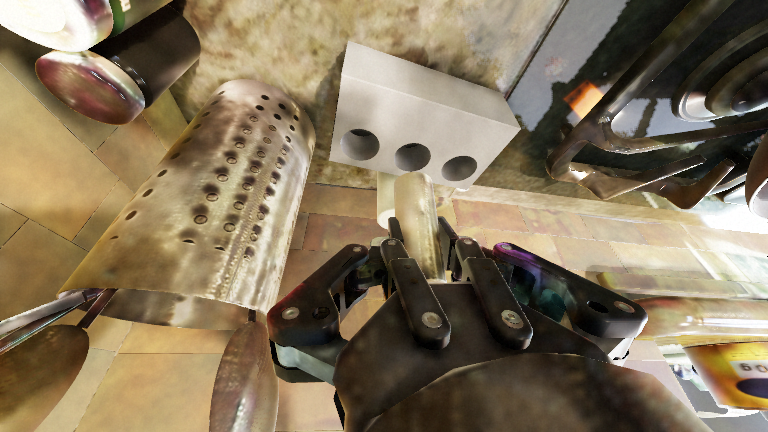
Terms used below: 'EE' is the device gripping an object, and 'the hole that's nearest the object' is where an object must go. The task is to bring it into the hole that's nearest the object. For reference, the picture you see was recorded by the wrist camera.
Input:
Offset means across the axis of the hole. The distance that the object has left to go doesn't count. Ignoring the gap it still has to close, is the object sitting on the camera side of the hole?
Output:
Yes
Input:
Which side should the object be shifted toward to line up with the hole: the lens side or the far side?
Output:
the far side
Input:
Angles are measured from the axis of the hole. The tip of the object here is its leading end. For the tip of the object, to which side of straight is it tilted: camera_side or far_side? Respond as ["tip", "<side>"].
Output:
["tip", "camera_side"]
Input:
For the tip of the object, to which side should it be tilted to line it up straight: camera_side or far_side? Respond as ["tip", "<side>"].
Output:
["tip", "far_side"]
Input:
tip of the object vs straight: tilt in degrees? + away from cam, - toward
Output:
-4°
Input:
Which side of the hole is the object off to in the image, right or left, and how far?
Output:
Left, 1.7 mm
